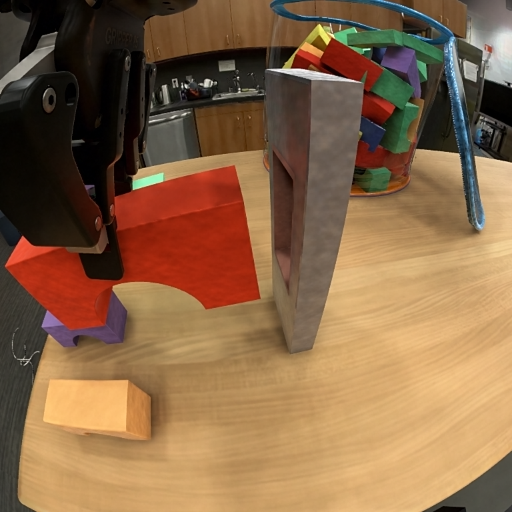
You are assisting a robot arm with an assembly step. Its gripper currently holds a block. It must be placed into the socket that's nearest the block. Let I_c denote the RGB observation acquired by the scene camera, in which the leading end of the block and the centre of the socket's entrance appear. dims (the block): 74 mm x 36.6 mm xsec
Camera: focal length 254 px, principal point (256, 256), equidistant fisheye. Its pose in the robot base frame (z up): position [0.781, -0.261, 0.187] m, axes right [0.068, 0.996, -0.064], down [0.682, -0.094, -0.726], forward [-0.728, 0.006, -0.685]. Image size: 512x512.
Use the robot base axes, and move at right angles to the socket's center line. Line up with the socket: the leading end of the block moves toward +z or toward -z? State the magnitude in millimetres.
+z, 6.0 mm

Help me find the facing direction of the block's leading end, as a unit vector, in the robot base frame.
[-0.10, 0.99, 0.06]

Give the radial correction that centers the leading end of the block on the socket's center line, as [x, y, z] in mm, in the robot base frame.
[0.9, 0.1, 6.0]

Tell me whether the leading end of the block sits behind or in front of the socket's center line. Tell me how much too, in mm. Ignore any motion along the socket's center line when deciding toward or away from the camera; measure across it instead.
Unclear from this view: somewhere between 5.0 mm in front and 7.0 mm behind. I'd look again from closer, or from another side.

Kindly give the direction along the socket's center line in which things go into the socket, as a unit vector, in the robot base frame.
[-0.11, 0.99, 0.00]

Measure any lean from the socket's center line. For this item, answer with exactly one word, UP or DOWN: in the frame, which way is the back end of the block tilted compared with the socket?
DOWN

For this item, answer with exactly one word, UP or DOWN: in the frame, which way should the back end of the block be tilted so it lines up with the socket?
UP

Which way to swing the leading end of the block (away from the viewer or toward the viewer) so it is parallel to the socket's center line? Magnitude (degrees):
away, 2 degrees

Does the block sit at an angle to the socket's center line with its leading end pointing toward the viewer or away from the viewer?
toward

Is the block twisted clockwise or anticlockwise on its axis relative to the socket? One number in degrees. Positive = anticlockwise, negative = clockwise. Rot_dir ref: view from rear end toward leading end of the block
-1

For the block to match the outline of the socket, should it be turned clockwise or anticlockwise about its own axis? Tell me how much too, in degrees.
anticlockwise, 1 degree
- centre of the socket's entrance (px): (281, 224)
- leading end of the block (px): (248, 236)
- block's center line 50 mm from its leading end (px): (164, 254)
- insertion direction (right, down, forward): [0.98, -0.17, 0.08]

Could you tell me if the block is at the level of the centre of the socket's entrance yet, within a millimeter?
no
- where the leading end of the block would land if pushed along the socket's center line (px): (281, 231)
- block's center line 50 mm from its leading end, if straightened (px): (163, 251)
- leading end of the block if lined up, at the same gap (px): (247, 229)
